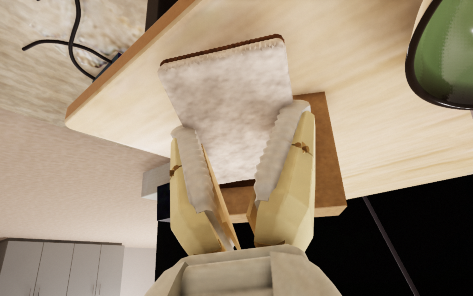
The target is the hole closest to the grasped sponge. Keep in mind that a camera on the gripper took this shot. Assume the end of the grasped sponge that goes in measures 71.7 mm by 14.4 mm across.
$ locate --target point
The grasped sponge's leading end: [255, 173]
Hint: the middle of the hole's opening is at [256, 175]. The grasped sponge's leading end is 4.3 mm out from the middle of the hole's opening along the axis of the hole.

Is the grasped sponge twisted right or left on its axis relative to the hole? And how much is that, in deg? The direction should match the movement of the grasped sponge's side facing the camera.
right, 1 degree
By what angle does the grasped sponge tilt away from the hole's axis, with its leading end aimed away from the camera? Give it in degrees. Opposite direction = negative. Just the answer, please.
-22
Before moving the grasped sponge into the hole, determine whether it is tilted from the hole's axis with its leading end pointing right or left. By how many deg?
0 degrees
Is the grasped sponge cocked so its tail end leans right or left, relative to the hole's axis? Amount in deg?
0 degrees
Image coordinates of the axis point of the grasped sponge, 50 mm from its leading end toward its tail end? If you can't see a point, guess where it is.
[241, 127]
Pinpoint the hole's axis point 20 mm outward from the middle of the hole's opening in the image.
[254, 167]
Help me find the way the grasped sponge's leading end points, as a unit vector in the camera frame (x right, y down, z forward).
[0.24, 0.68, 0.69]
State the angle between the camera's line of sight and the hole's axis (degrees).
18 degrees
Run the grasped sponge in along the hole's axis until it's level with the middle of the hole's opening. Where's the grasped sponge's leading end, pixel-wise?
[256, 175]
